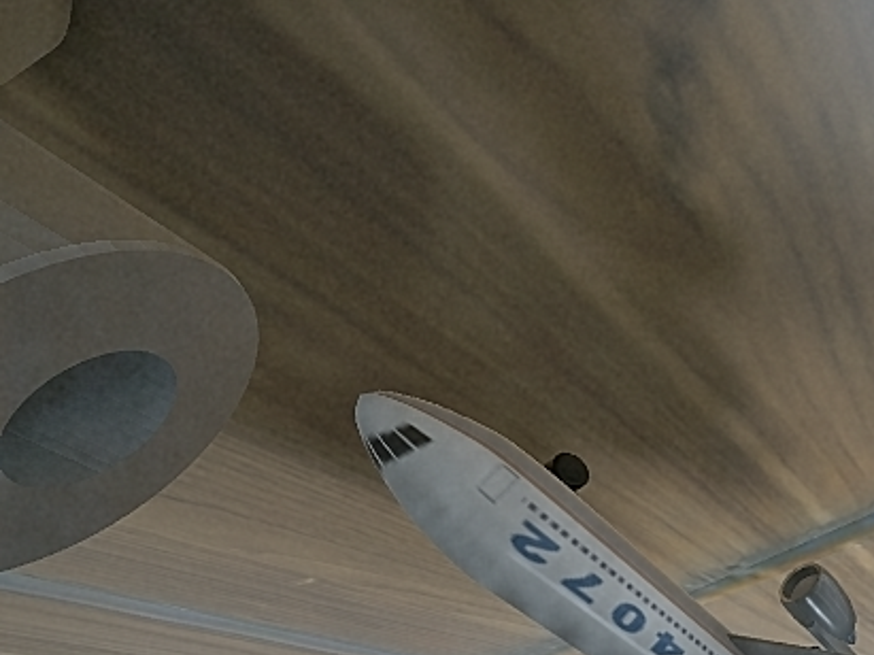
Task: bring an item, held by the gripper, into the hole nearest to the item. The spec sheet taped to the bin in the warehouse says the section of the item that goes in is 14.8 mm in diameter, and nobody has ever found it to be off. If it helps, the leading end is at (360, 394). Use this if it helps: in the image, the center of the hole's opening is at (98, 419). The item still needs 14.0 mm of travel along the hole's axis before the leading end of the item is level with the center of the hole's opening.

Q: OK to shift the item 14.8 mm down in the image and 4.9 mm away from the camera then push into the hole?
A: Not yet. Tilt the item's tail end 8.9 deg up in the image and 7.6 deg towards the camera, pivoting on its leading end. Then make that move, and slide it straight in.
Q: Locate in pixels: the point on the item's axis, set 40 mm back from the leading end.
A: (638, 619)
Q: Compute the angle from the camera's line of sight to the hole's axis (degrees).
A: 66.3 deg
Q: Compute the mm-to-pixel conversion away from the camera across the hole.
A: 7.8
